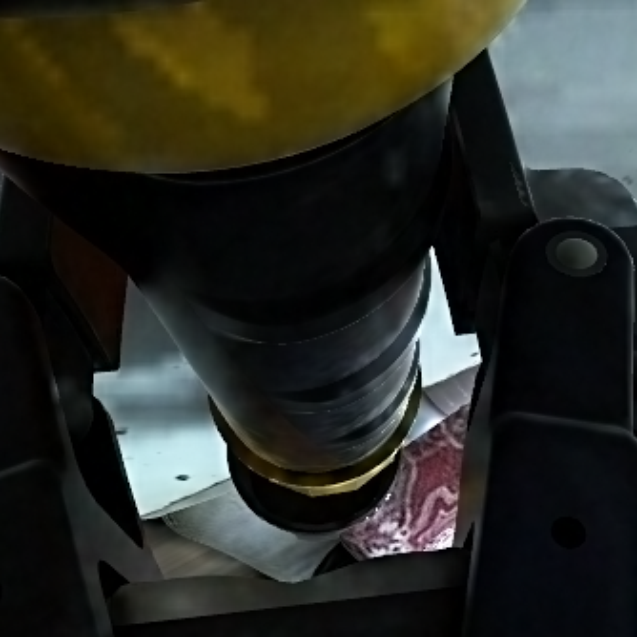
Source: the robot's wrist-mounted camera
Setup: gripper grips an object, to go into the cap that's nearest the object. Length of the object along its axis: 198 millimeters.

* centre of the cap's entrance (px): [315, 445]
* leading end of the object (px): [321, 413]
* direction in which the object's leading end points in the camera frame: [0.01, 0.22, 0.97]
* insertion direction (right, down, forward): [-0.05, 0.31, 0.95]
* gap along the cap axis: 18 mm
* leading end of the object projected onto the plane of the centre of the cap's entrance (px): [322, 435]
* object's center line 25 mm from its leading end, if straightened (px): [321, 373]
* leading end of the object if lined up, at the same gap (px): [314, 424]
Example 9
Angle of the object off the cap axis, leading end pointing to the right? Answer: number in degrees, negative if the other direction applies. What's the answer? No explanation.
4
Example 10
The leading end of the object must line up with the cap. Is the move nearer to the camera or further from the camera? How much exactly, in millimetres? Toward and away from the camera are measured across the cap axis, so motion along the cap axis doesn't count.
3 mm nearer
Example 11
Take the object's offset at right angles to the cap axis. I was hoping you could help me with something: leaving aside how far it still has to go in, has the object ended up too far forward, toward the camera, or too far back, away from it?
back
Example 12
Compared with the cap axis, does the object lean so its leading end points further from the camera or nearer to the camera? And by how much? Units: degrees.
5° further
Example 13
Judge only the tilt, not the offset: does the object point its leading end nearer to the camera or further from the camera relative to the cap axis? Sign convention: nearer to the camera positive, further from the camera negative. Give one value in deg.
-5
